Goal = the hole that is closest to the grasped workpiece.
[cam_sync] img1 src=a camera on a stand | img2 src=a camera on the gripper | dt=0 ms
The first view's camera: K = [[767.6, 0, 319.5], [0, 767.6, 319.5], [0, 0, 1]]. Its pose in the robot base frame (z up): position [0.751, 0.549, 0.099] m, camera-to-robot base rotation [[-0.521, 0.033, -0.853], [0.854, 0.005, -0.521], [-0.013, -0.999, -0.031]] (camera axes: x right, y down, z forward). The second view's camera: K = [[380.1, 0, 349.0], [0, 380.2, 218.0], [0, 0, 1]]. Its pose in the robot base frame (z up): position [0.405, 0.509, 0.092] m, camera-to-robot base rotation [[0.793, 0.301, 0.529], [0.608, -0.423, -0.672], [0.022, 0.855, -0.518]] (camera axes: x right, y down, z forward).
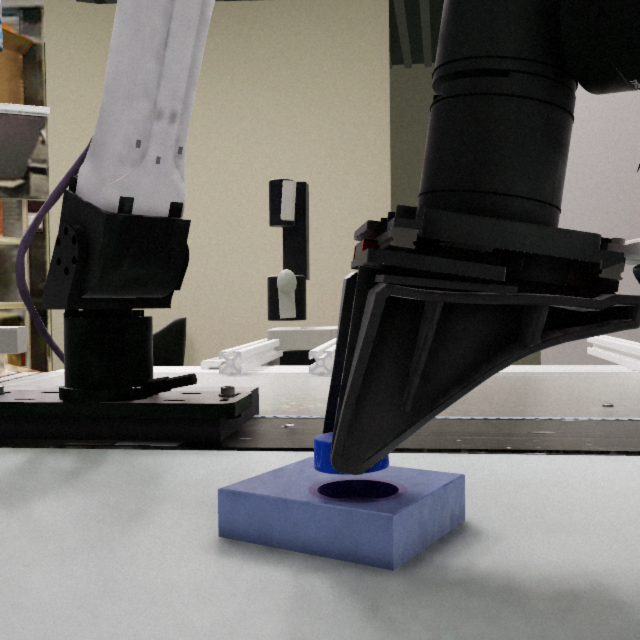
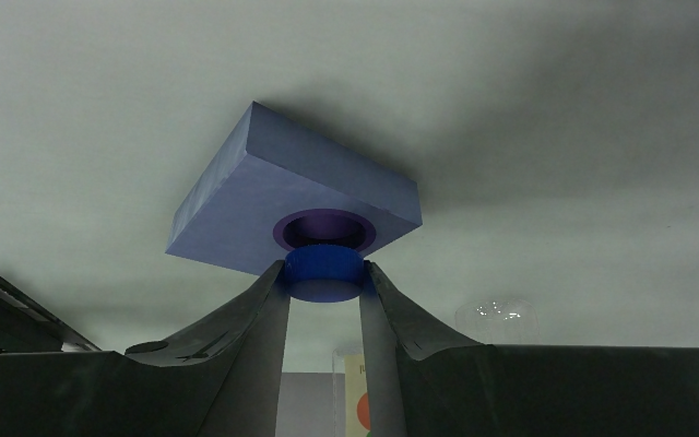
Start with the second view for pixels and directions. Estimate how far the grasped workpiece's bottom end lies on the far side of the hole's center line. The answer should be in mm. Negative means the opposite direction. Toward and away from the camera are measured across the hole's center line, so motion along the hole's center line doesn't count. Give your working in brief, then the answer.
The second view: leading end at x=324, y=261, hole at x=324, y=236
The first view: leading end at x=351, y=466, hole at x=357, y=489
Let g be the gap along the axis, d the offset away from the second view's camera, and s the offset to the right in the second view
s ≈ 0.1 mm
In the second view it looks 9.6 mm out along the axis: 0.88 g + 0.48 d = 9.6
In the first view it looks -2.4 mm across the axis (right is positive): -1.0 d + 0.09 s = -2.4
Solving: g = 9.6 mm, d = 2.4 mm
=> 2.4
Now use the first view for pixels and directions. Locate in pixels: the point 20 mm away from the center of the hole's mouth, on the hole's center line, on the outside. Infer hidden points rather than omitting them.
x=357, y=440
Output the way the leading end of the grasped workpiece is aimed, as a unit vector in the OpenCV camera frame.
[0.05, 1.00, 0.02]
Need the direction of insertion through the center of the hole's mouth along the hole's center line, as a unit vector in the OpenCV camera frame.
[0.01, 1.00, 0.03]
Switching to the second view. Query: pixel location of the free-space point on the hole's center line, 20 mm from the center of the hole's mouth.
x=324, y=284
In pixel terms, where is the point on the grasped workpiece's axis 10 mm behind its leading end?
x=324, y=285
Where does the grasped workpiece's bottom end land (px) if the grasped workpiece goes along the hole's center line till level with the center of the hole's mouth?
x=325, y=239
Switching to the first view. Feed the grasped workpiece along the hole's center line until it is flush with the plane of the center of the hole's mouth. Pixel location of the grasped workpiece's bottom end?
x=352, y=489
